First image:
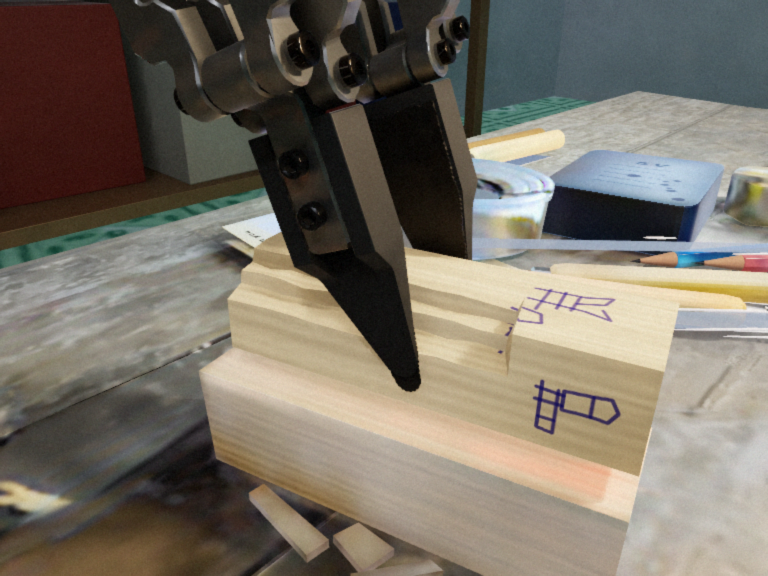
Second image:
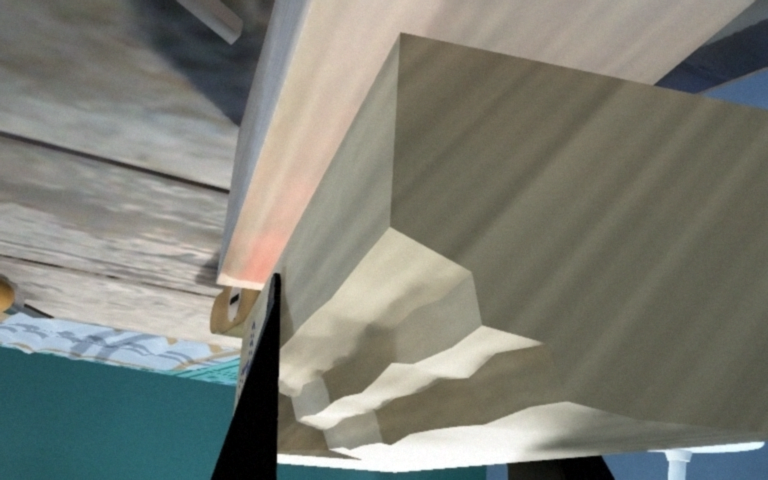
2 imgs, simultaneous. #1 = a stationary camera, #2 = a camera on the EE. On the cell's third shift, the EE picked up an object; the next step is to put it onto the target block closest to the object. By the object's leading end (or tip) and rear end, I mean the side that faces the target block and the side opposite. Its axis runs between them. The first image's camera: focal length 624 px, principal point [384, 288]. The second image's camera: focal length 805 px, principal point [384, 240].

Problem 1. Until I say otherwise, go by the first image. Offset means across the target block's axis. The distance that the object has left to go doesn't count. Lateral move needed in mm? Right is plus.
-5.4 mm

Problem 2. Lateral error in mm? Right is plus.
5.4 mm

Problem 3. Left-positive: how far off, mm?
-5.4 mm

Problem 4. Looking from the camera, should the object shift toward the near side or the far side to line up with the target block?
Near side
